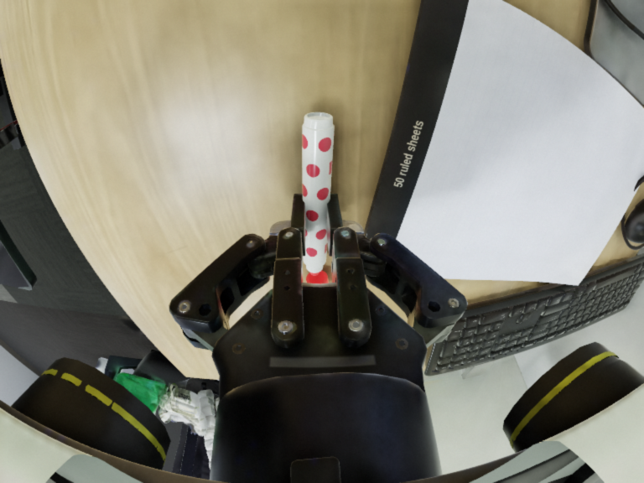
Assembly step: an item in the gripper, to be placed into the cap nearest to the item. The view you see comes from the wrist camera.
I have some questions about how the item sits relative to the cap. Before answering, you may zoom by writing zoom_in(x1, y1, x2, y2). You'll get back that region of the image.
zoom_in(250, 210, 350, 310)
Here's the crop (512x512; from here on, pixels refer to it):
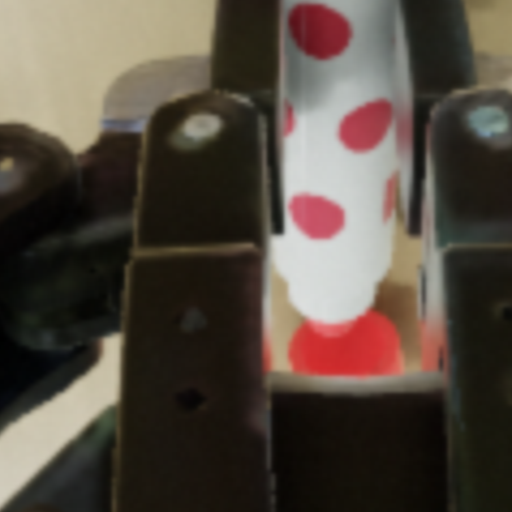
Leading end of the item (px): x=330, y=325
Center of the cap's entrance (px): x=343, y=347
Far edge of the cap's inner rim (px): x=337, y=316
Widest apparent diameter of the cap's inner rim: 86 px
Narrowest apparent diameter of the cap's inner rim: 63 px
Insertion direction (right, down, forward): [0.12, 0.74, 0.66]
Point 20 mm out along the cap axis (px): x=325, y=258
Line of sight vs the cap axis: 42°
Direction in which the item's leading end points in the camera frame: [-0.03, 0.75, 0.67]
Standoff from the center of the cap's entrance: 8.4 mm
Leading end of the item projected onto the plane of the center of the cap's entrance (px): x=338, y=361
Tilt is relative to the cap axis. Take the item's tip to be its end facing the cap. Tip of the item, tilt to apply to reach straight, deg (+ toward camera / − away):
2°
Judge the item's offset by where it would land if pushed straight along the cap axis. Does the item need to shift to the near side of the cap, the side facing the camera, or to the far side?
far
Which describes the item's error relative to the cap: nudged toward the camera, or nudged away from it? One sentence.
It's nudged toward the camera.
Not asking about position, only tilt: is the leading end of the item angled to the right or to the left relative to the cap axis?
Left
